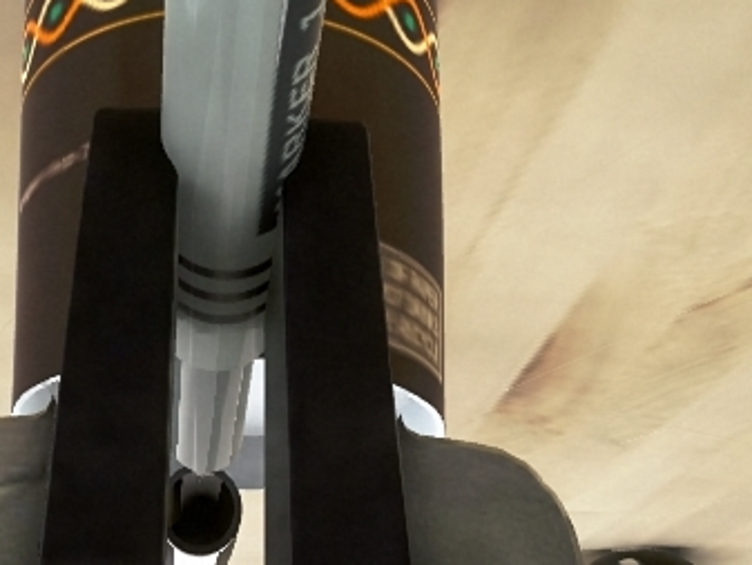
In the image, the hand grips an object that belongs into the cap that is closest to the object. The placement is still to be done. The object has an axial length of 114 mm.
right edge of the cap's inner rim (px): (234, 507)

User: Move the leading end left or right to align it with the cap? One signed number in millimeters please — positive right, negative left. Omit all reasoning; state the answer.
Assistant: 0.7

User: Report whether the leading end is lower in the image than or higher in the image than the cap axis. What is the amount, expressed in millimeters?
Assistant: lower, 0.2 mm
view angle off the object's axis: 26°

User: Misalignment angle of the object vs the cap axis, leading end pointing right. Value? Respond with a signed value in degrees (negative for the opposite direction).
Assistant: 0

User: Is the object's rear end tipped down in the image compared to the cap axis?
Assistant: no

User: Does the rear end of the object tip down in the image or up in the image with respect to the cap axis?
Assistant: up
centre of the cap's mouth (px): (200, 507)
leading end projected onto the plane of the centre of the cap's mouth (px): (195, 509)
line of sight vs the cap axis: 13°
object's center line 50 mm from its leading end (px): (229, 168)
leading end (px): (205, 435)
